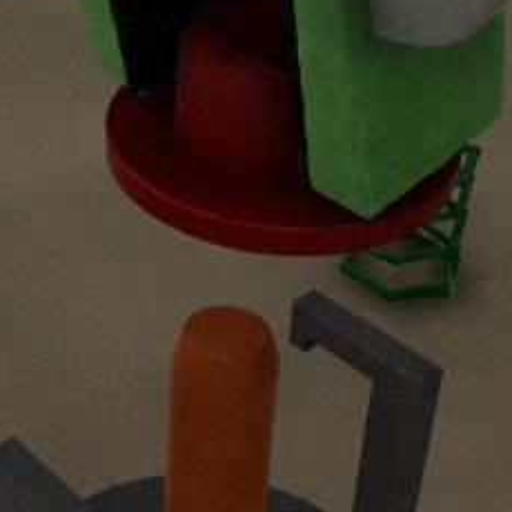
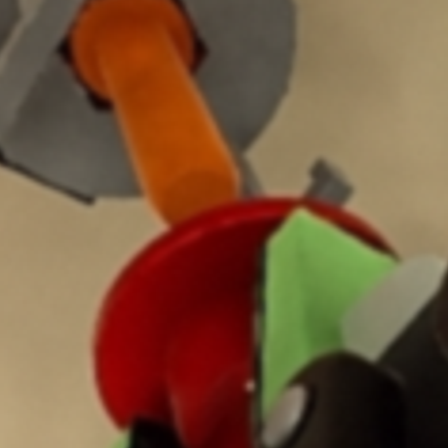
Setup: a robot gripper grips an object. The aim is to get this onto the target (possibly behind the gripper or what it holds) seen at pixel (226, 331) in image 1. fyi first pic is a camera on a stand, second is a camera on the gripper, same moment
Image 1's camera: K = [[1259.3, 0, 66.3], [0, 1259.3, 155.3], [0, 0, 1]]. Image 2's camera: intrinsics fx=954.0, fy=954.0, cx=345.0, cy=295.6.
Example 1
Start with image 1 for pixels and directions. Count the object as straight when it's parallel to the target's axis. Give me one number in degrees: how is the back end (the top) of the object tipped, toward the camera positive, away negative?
+2°

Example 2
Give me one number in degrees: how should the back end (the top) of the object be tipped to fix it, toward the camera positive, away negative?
-2°

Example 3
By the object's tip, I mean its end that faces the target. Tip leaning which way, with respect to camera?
Away from the camera.

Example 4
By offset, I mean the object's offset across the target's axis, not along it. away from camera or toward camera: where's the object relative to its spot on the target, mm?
away from camera, 1 mm

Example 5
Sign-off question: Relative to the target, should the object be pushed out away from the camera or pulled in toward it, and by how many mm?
In toward the camera, 1 mm

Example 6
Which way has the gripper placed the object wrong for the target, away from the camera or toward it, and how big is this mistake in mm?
Away from the camera, 1 mm.

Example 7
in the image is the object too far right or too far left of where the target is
too far right

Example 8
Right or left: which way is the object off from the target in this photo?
It's off to the right.

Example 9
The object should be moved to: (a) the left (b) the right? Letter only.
a
